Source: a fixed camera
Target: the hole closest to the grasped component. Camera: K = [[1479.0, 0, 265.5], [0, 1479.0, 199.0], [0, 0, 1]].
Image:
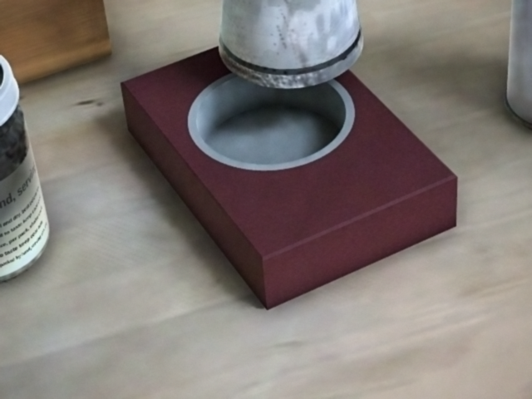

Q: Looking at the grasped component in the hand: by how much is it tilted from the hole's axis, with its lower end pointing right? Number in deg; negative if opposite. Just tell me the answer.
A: -1
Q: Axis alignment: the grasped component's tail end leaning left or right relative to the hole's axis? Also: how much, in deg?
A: Right, 1°
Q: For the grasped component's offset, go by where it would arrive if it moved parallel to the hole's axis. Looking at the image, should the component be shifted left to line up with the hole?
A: Yes
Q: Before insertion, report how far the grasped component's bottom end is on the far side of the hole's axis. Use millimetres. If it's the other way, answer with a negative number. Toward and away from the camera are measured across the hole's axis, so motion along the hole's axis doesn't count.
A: 32.1
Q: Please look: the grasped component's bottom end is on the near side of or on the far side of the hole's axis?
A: Far side
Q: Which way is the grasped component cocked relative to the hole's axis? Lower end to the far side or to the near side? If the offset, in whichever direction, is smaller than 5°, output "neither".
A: neither
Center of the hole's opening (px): (271, 115)
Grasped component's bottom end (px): (290, 43)
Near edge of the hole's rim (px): (274, 164)
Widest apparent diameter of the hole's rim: 150 px
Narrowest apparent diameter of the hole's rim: 94 px
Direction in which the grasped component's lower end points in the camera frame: [0.06, 0.72, 0.69]
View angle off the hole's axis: 51°
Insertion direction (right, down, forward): [0.07, 0.74, 0.67]
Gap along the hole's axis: 13.3 mm
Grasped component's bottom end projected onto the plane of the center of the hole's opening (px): (292, 67)
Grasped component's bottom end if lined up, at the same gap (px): (269, 90)
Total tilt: 1°
